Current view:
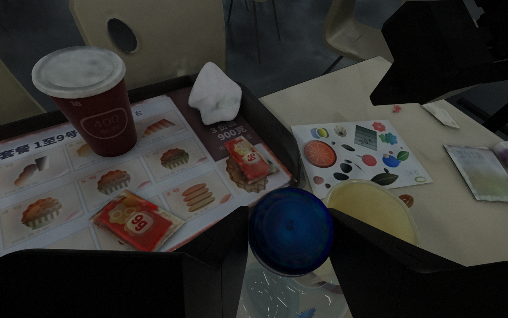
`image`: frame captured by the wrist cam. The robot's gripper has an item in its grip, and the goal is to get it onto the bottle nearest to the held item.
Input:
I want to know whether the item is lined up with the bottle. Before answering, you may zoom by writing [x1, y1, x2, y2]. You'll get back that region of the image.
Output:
[150, 68, 400, 318]
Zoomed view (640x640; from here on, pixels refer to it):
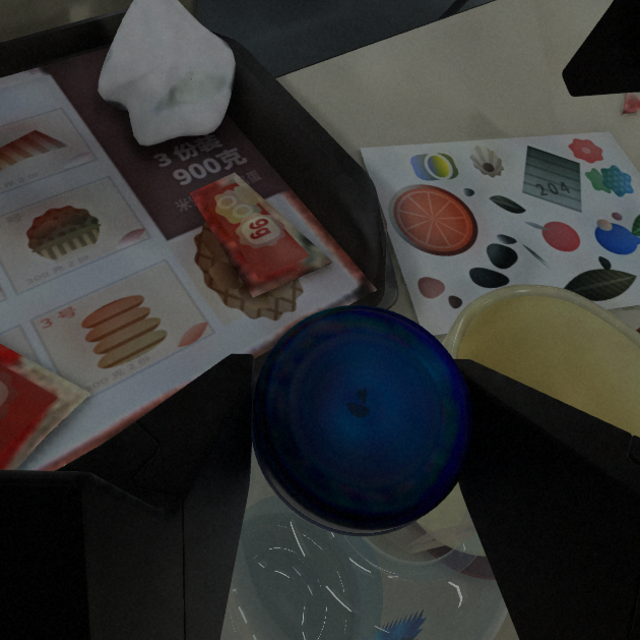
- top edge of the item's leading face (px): [345, 331]
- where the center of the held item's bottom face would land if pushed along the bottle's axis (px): [332, 454]

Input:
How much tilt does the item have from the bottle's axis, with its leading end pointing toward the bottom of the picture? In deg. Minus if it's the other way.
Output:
-9.7

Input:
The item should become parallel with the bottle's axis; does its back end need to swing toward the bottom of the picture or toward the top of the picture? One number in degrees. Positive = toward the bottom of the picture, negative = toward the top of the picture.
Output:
-9.7
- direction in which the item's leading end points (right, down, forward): [-0.01, 0.46, 0.89]
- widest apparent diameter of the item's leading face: 209 px
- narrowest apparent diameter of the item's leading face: 194 px
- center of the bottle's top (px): [431, 459]

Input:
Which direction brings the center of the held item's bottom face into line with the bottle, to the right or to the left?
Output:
right

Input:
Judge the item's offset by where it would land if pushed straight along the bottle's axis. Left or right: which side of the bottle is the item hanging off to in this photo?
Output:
left
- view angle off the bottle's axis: 27.4°
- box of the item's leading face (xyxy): [252, 331, 449, 536]
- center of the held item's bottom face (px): [350, 426]
